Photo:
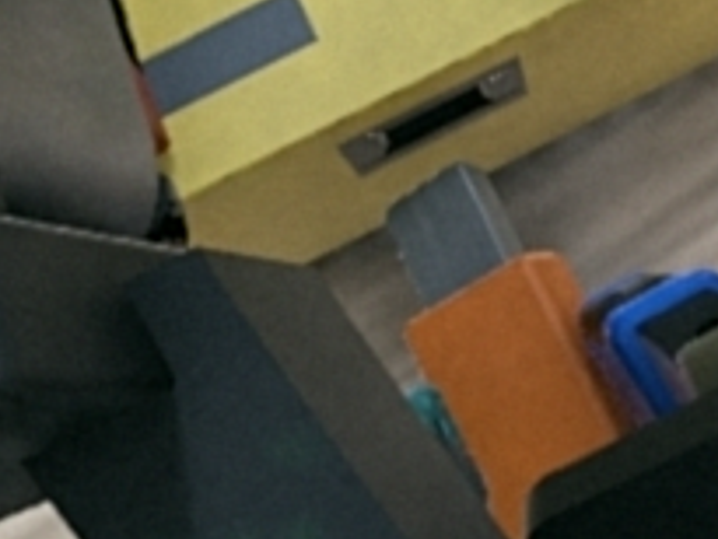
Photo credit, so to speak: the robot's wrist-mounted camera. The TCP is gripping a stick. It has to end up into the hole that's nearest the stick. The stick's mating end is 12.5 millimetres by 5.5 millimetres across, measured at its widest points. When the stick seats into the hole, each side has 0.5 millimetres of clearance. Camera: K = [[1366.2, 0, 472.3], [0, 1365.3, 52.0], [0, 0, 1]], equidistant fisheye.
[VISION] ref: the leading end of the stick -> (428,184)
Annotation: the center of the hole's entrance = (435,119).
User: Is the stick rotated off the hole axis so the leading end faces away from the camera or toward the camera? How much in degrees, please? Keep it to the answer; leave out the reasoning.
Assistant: toward, 1.6°
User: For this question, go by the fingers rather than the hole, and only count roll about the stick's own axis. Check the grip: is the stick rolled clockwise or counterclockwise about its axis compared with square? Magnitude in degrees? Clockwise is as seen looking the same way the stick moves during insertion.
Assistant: counterclockwise, 14.2°
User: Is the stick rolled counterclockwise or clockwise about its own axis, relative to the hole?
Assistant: counterclockwise
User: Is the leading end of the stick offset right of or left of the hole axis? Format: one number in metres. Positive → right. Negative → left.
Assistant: -0.0042
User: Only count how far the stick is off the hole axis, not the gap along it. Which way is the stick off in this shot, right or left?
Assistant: It's off to the left.
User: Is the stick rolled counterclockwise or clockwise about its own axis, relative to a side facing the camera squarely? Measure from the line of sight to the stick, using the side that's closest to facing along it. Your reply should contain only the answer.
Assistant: counterclockwise
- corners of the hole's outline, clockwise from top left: (376,136), (486,81), (492,101), (387,154)
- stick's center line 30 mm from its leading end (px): (537,409)
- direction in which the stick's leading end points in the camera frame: [-0.42, -0.84, 0.33]
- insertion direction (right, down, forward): [-0.43, -0.83, 0.36]
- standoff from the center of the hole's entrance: 0.0070 m
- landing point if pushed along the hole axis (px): (404,134)
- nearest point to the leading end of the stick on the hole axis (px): (460,168)
